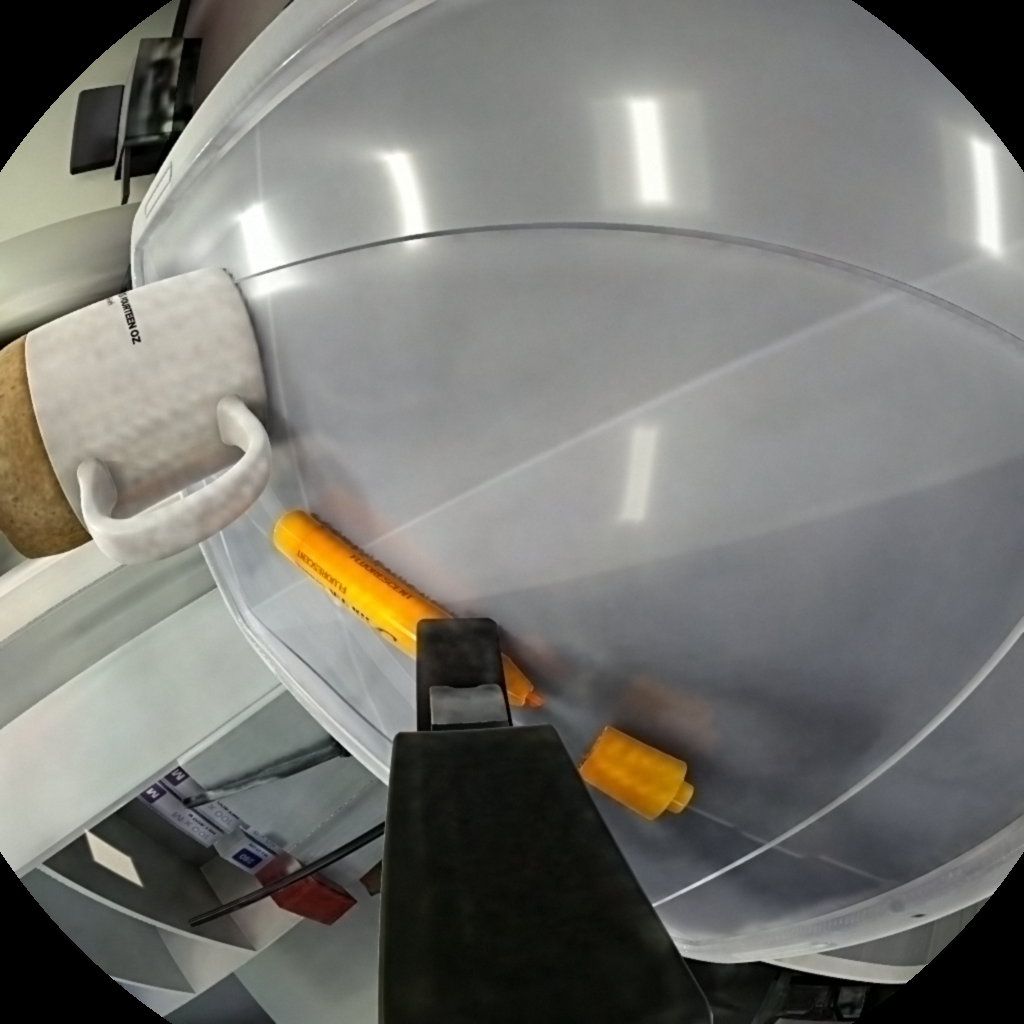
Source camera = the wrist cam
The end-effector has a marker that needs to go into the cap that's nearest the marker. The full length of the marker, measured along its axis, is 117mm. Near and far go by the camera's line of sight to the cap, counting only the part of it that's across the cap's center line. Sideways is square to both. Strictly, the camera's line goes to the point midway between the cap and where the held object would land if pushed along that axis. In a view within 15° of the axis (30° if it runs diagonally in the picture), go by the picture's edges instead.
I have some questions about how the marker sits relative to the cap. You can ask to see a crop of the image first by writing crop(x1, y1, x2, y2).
crop(470, 640, 640, 810)
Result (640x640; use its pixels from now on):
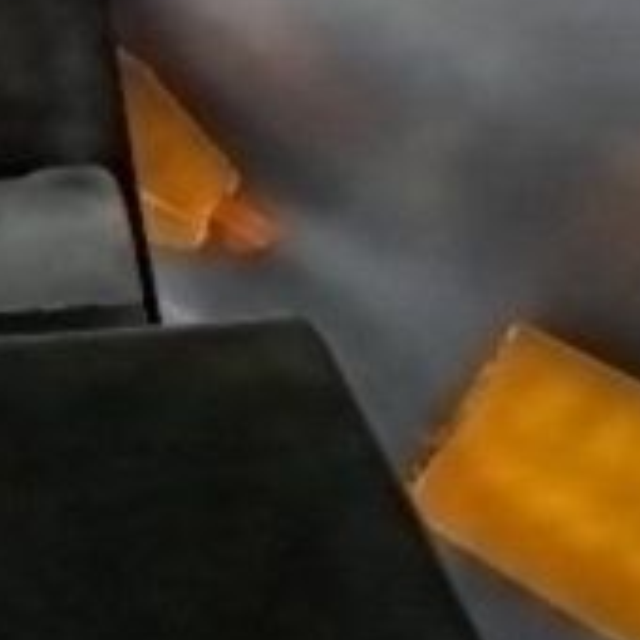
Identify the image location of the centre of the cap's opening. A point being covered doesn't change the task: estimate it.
(458, 413)
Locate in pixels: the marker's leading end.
(273, 244)
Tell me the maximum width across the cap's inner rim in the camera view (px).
187 px
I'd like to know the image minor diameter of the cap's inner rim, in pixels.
9 px
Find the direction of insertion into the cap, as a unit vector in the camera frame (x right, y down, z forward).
[0.82, 0.43, -0.39]
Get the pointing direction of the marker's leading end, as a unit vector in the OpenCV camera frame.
[0.83, 0.40, -0.39]
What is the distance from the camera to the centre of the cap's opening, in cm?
12.1 cm
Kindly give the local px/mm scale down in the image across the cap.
13.7
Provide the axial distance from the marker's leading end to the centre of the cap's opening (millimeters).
18.4 mm
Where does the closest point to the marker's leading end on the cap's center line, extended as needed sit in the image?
(245, 284)
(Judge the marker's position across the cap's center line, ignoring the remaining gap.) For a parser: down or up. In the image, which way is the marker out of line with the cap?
up
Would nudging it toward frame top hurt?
Yes
